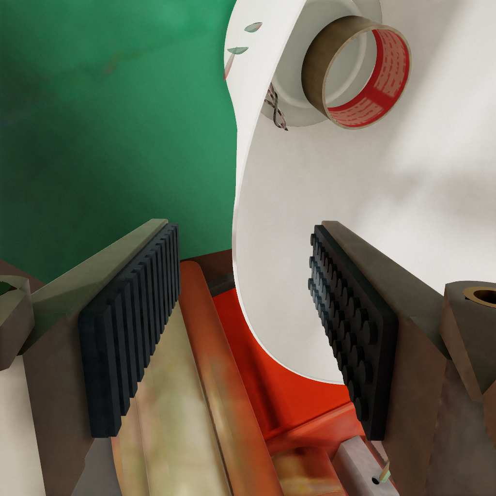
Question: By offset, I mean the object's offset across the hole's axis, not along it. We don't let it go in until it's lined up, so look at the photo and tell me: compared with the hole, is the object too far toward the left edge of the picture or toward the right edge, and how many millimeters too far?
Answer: Toward the right edge, 4 mm
